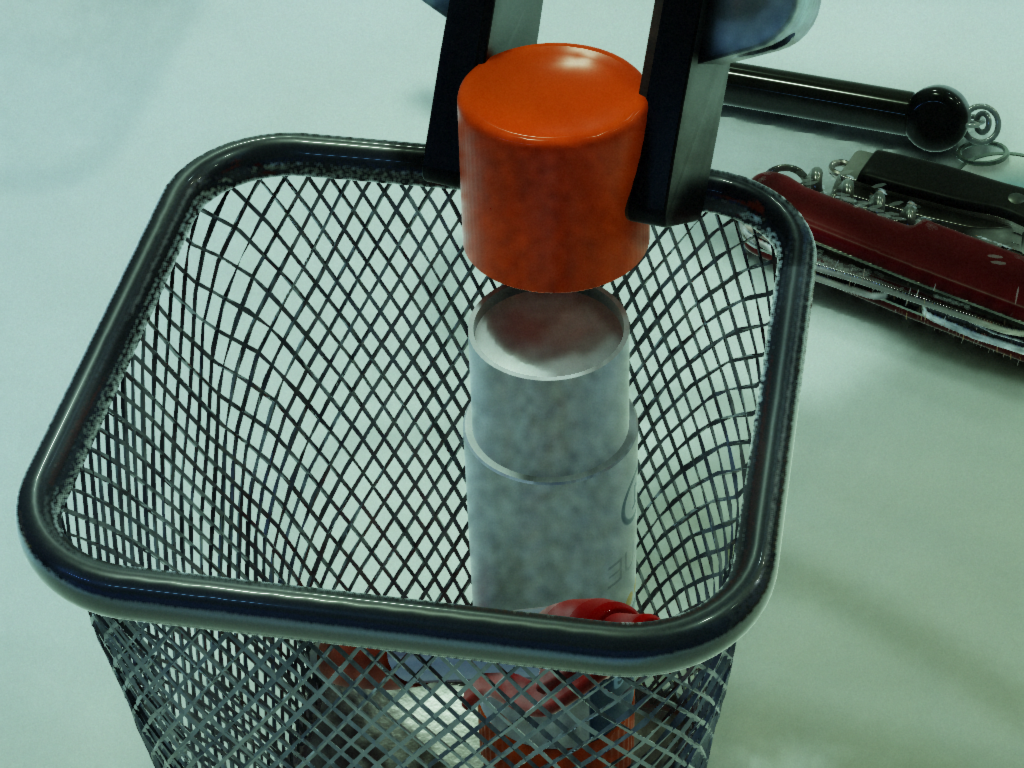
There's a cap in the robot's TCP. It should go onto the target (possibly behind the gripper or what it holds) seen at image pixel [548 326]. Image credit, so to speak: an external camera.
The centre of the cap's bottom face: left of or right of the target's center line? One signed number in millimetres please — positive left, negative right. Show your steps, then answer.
Bottom at (556, 238), target at (548, 326)
Gap along the axis ≈ 10.1 mm
Pushed straight on, it lands at (556, 292)
Its miss has a component of 8.5 px right
Scale that way ≈ 6.81 px/mm
Offset = 8.5 / 6.81 = 1.2 mm
=> -1.2

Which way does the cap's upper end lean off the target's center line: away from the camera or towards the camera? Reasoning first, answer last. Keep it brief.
If it were straight, the cap would be seen about 52° from end-on
It's seen about 54° from end-on
Its upper end leans 54 - 52 = 2° away from the camera, so its bottom points towards the camera
=> away

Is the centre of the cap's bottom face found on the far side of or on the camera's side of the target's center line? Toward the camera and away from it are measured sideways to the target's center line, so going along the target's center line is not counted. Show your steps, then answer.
Bottom at (556, 238), target at (548, 326)
Gap along the axis ≈ 10.1 mm
Pushed straight on, it lands at (556, 292)
Its miss has a component of 33.9 px away from the camera
Scale that way ≈ 4.38 px/mm
Offset = 33.9 / 4.38 = 7.7 mm
=> far side
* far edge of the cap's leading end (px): (555, 185)
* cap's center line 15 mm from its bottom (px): (554, 151)
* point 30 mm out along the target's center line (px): (546, 159)
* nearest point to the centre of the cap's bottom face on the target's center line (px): (547, 271)
